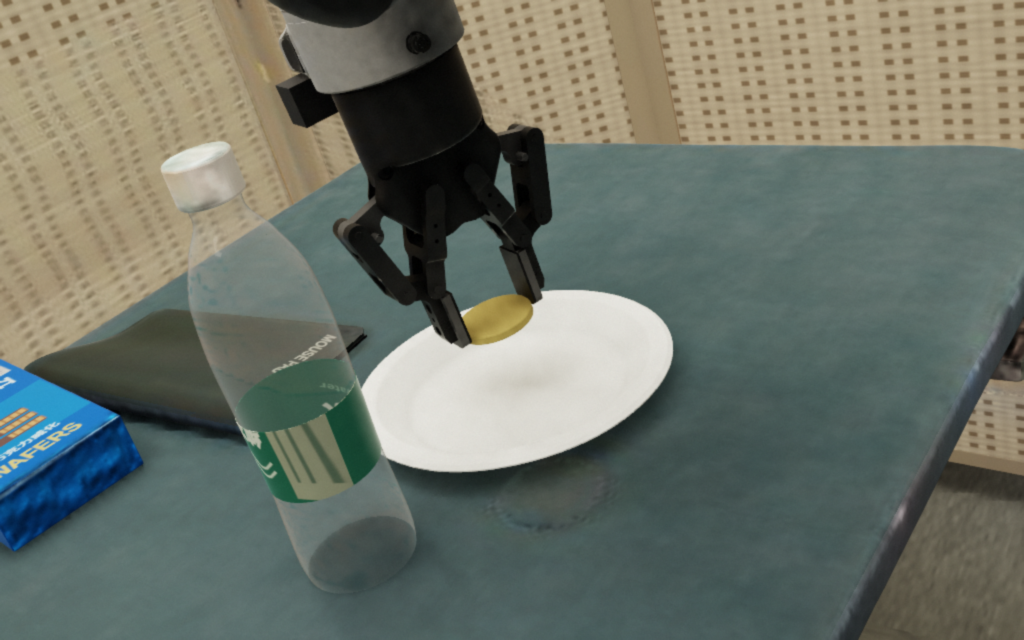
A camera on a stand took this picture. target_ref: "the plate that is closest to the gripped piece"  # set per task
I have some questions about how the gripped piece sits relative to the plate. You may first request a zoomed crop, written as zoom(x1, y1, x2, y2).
zoom(200, 190, 650, 640)
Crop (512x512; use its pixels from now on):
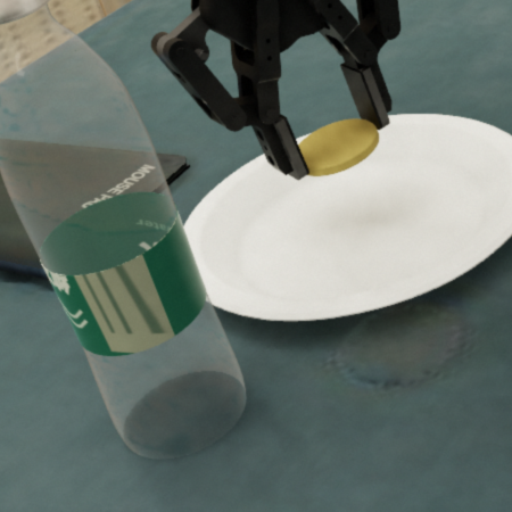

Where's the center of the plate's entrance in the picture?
(353, 201)

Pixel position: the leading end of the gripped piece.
(337, 151)

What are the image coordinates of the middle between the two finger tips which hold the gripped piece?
(334, 141)

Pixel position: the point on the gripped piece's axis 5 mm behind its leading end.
(334, 143)

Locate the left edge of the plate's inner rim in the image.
(199, 245)

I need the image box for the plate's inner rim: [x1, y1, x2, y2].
[201, 122, 511, 298]

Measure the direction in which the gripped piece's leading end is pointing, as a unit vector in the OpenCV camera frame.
[0.33, 0.83, 0.46]

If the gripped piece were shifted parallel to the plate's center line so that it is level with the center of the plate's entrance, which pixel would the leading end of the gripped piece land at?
(350, 194)

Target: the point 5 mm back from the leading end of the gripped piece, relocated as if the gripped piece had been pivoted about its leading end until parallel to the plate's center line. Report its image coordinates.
(335, 143)

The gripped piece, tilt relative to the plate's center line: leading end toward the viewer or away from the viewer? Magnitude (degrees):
0°

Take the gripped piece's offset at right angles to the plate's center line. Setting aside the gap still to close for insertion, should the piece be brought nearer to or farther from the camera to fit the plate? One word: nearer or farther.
nearer

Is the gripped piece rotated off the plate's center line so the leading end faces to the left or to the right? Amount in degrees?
Right, 6°

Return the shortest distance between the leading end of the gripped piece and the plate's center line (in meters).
0.0085 m
